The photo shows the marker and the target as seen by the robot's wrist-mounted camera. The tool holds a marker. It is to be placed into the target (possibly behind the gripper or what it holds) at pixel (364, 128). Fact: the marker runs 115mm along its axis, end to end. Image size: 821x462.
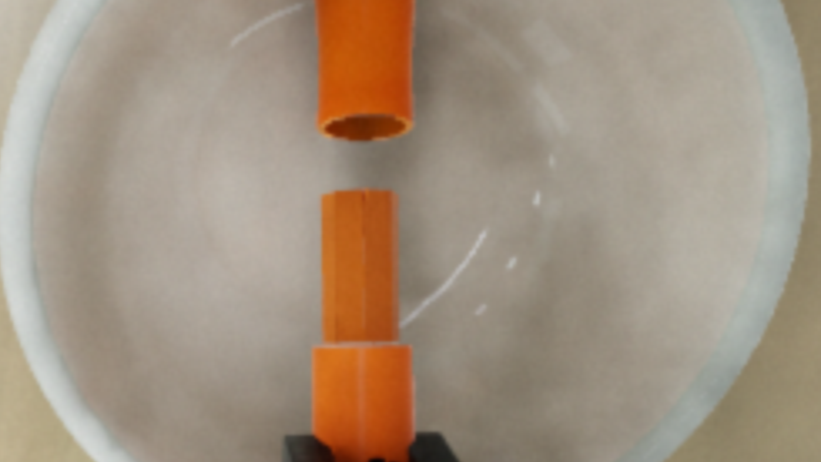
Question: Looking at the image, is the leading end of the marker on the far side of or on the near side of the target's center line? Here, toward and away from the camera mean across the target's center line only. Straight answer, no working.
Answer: near side
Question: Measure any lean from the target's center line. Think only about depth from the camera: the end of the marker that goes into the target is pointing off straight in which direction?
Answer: Toward the camera
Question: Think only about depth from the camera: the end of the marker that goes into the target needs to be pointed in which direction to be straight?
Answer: Away from the camera
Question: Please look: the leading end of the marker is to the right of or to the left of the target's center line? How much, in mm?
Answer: 1.0 mm left
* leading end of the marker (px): (359,194)
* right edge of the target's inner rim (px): (406,126)
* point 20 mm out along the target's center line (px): (364,235)
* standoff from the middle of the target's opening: 13.5 mm
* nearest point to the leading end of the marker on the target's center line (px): (364,200)
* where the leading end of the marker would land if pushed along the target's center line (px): (359,120)
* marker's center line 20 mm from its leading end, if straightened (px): (359,306)
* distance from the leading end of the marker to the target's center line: 4.9 mm
